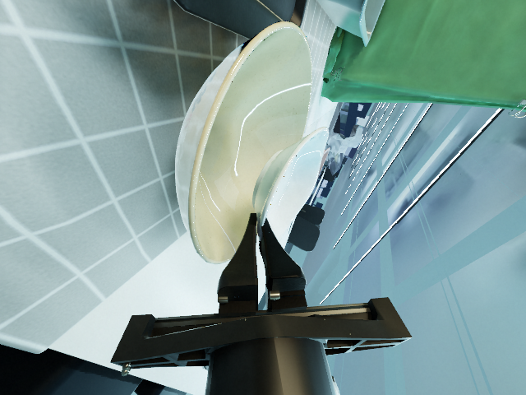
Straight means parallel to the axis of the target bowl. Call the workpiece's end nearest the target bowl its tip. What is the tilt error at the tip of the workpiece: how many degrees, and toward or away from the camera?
7° away from the camera

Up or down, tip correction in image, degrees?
Down 3°

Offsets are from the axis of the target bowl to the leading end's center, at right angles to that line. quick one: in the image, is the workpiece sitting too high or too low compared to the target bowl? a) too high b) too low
b

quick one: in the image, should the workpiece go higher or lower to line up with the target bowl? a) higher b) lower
a

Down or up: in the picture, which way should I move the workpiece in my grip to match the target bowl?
up
